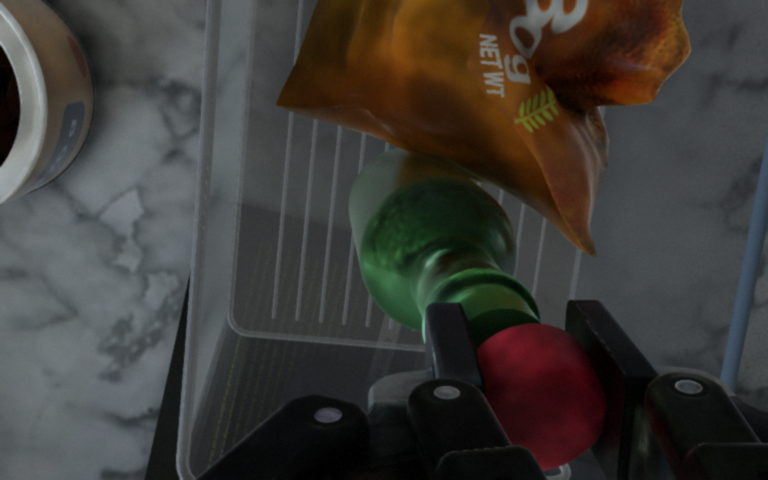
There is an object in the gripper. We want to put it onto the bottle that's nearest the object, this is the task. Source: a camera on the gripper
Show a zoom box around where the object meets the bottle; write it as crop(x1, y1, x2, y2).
crop(390, 240, 630, 480)
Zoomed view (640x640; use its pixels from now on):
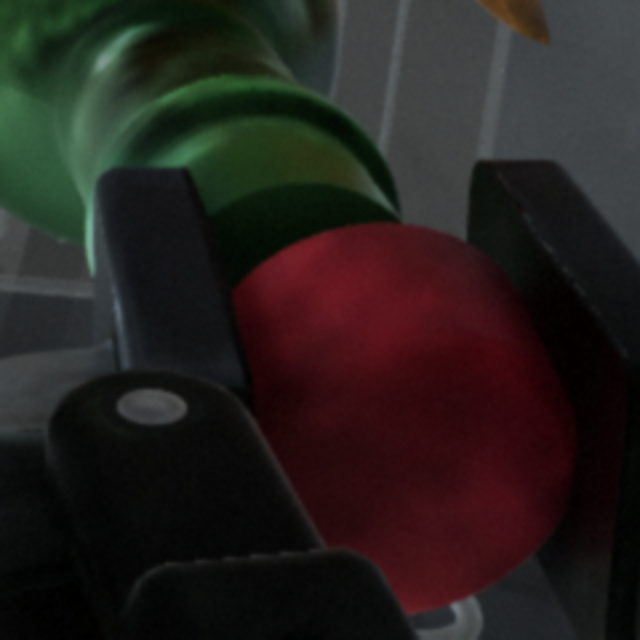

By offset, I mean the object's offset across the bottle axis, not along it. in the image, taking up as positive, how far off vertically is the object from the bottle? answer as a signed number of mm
-1.5 mm

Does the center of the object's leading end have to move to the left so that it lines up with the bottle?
Yes

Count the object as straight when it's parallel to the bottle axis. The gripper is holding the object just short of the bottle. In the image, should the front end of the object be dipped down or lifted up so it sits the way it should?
down

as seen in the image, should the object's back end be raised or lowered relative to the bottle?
it should be raised.

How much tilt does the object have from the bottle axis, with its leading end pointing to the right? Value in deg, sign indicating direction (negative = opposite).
+1.0

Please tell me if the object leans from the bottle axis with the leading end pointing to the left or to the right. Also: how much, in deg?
Right, 1.0 degrees
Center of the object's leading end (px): [362, 362]
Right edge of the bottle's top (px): [439, 316]
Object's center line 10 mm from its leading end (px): [394, 450]
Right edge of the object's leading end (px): [528, 359]
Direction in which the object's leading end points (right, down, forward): [-0.06, -0.44, 0.89]
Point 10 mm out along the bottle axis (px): [329, 372]
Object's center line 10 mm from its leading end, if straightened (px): [399, 418]
